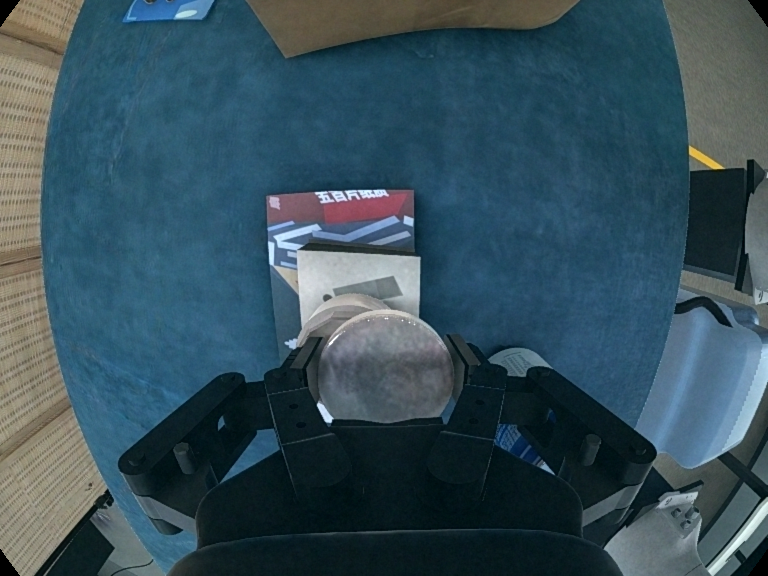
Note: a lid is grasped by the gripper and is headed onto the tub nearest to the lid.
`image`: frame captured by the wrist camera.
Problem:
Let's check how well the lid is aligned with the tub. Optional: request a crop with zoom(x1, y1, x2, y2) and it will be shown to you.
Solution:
zoom(190, 226, 540, 576)
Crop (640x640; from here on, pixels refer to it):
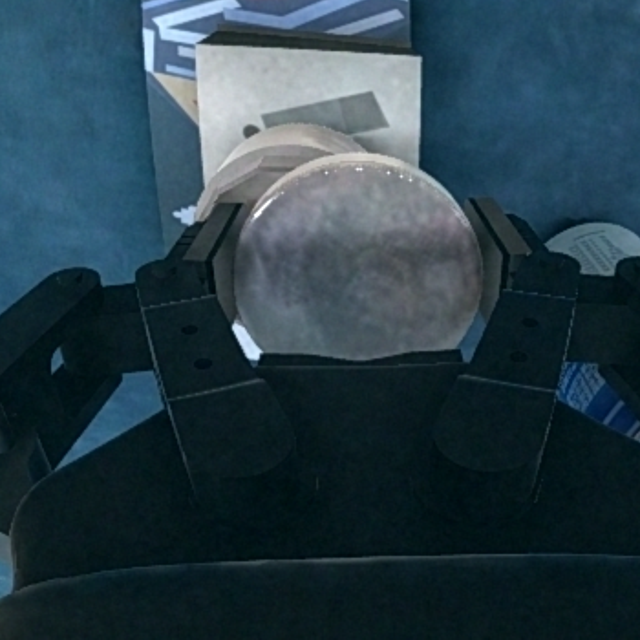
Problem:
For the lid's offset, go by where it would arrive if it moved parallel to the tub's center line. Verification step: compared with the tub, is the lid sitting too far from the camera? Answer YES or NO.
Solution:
NO
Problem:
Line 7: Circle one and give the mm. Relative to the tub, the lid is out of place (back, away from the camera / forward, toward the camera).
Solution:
Forward, toward the camera, 3 mm
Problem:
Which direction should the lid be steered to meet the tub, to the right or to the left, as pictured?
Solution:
It should be steered to the left.
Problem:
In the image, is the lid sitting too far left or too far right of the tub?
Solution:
Right
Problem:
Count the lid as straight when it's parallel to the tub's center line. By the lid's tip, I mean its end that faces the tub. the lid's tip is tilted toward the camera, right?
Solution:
no
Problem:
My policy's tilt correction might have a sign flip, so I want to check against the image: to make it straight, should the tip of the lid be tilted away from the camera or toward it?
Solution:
The tip should be tilted toward the camera.
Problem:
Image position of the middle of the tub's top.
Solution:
[288, 261]
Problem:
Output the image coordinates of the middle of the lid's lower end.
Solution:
[356, 267]
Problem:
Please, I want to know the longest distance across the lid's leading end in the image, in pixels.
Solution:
233 px
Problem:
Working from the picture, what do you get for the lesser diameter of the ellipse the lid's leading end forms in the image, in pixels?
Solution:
214 px
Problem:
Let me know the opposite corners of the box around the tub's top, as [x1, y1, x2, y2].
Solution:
[190, 165, 388, 343]
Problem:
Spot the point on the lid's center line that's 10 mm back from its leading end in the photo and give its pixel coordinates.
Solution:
[357, 283]
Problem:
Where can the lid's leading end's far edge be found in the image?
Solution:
[342, 366]
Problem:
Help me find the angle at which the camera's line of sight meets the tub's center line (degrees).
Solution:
27°
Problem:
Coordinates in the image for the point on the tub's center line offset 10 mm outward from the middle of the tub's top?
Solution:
[284, 279]
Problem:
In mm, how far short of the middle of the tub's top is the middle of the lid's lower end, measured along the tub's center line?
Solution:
5 mm
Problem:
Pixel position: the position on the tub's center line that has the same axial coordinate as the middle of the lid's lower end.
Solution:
[286, 269]
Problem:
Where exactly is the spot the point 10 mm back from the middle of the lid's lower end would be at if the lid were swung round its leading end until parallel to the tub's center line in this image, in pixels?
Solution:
[356, 286]
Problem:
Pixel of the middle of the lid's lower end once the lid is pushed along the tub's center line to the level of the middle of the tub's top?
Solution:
[356, 259]
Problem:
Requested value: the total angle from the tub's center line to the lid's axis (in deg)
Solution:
5°
